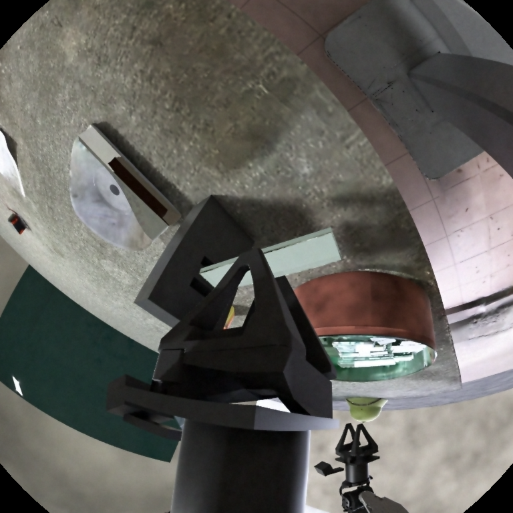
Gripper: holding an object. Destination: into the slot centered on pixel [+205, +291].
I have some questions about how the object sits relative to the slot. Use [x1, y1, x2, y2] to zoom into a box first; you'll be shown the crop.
[160, 210, 320, 370]
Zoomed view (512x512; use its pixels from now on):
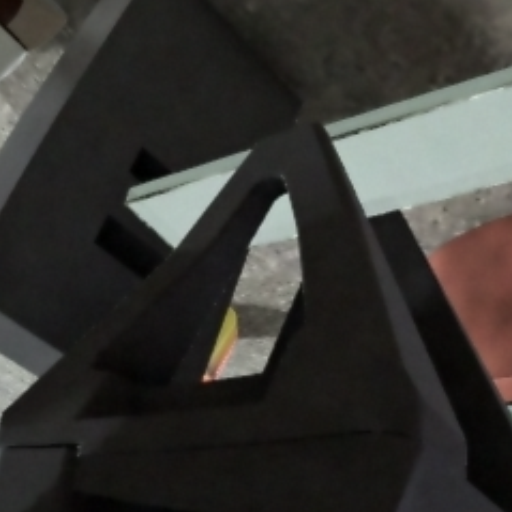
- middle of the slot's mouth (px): [144, 261]
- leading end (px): [159, 226]
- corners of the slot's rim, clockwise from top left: [107, 213], [191, 278], [180, 306], [93, 242]
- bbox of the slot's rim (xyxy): [93, 213, 191, 306]
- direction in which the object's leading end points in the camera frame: [-0.87, 0.27, 0.41]
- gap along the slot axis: 6 mm
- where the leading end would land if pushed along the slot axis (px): [145, 230]
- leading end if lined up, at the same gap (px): [159, 258]
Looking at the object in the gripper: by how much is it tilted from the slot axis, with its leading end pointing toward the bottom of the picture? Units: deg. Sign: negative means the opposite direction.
0.9
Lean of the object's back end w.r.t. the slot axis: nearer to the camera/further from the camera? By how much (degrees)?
further, 13.1 degrees
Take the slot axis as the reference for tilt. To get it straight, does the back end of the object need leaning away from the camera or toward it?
Toward the camera
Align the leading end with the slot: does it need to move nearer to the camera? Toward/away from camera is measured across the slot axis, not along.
yes
